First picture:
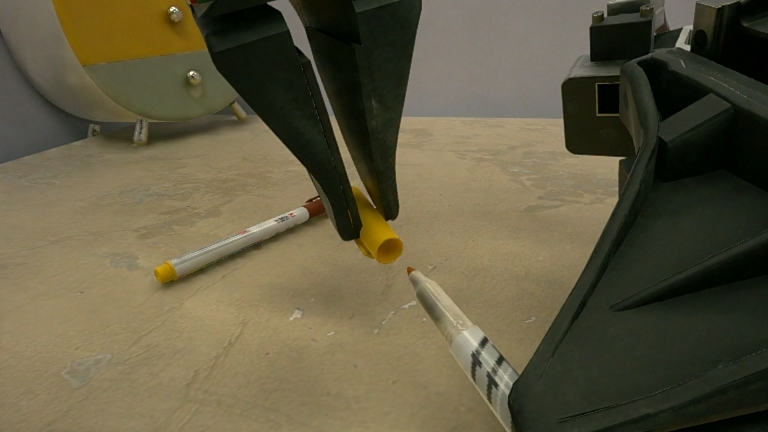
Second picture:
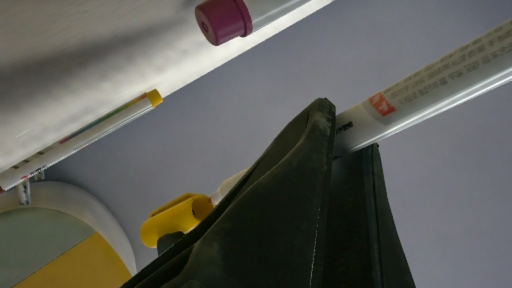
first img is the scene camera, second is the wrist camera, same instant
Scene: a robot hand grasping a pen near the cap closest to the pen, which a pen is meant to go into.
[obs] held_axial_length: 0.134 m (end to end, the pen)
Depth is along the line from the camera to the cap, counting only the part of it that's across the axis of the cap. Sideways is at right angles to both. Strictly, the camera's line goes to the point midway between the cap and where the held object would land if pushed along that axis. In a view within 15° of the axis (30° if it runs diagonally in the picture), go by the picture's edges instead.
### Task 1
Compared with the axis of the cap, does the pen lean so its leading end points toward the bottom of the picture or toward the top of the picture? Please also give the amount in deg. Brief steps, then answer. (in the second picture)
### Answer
Leading end at (208, 202)
50 mm back along its center line: (302, 154)
If it were straight, that would be at (302, 154)
The difference has a component of 0.5 px toward the bottom of the picture
At about 3.62 px/mm, that's 0.5 / 3.62 = 0.1 mm
Its rear end leans asin(0.1 / 50) = 0° that way
So: 0 degrees
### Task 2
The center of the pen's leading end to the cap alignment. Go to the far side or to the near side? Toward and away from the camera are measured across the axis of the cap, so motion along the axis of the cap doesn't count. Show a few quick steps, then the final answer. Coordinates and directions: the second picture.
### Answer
The second picture: leading end at (208, 202), cap at (202, 208)
The first picture: leading end at (408, 267), cap at (389, 250)
Let g be the gap along the axis, d the offset away from the second picture's camera, and s the offset downward in the second picture
s ≈ -1.0 mm
In the second picture it looks 2.8 mm out along the axis: 0.56 g + 0.83 d = 2.8
In the first picture it looks 8.1 mm out along the axis: 0.67 g - 0.48 d - 0.56 s = 8.1
Solving: g = 9.2 mm, d = -2.8 mm
So: Far side
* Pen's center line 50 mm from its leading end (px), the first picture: (503, 388)
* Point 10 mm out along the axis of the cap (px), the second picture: (217, 201)
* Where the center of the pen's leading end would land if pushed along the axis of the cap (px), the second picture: (195, 209)
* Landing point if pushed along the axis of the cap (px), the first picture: (396, 252)
